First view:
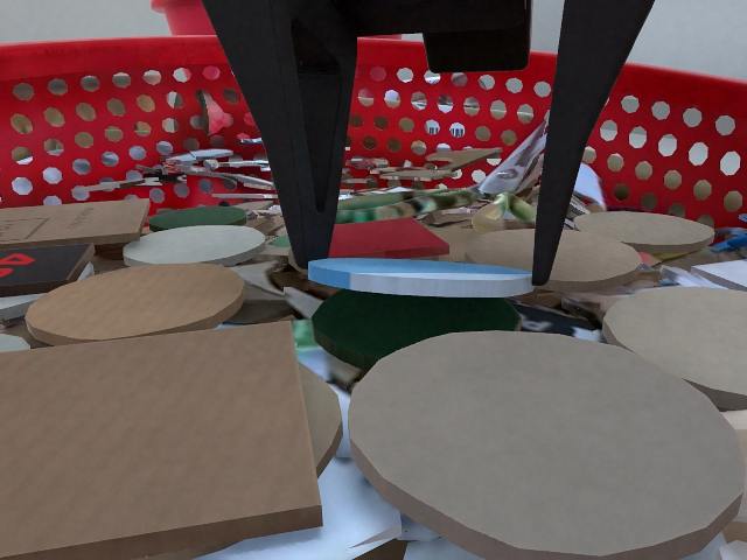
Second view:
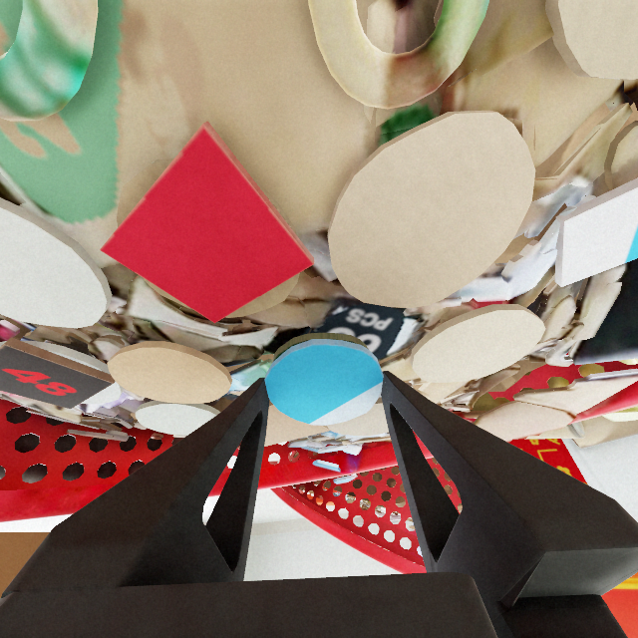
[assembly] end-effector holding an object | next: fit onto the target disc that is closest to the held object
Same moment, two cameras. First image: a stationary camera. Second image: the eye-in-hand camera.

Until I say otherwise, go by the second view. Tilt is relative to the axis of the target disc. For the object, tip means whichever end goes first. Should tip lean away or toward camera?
toward
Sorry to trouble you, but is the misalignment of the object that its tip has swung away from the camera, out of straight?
Yes
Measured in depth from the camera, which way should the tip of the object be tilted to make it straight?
Toward the camera
